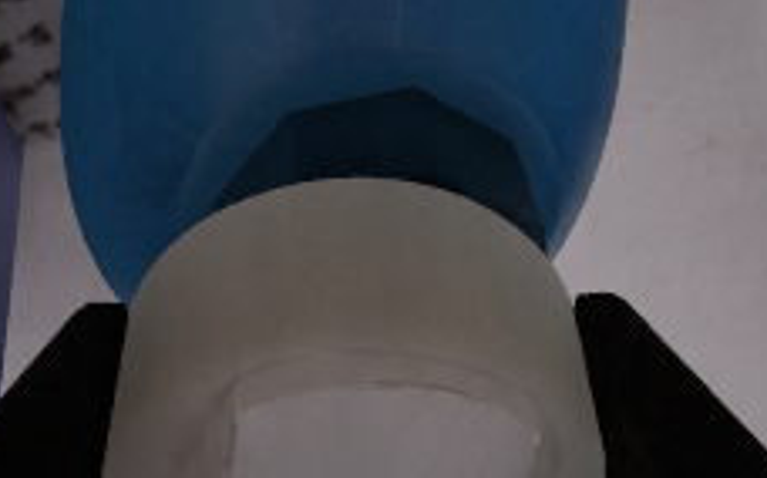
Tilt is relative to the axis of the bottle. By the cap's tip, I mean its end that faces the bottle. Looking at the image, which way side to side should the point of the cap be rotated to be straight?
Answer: Left

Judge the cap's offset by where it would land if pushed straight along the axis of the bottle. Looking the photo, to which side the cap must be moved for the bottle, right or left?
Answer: Right

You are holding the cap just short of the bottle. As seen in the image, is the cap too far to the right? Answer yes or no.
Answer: No

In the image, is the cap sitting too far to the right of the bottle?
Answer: No

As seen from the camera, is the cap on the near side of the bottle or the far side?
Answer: near
